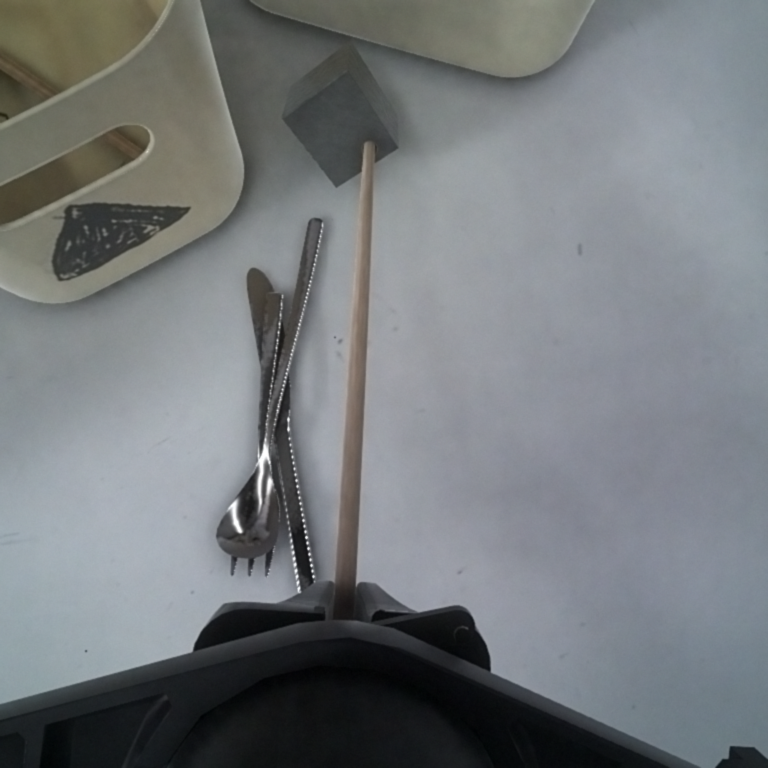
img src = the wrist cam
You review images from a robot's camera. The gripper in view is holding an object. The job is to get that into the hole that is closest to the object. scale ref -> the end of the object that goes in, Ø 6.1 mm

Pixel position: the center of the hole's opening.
[369, 149]
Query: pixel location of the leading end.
[369, 144]
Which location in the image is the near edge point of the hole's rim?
[370, 141]
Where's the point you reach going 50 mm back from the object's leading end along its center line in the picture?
[365, 216]
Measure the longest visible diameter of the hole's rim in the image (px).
15 px
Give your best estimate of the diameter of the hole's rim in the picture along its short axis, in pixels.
14 px
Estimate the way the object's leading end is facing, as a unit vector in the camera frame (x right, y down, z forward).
[0.03, -0.88, 0.47]
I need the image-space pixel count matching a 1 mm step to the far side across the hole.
1.9
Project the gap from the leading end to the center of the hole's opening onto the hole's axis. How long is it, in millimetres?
4 mm
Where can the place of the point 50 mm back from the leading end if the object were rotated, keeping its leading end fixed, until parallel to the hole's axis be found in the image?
[367, 196]
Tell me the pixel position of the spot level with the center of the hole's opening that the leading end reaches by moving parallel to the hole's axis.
[369, 141]
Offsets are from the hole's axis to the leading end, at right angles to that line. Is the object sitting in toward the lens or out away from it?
in
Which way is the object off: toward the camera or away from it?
Toward the camera, 4 mm.
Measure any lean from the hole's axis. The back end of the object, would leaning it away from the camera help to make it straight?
No
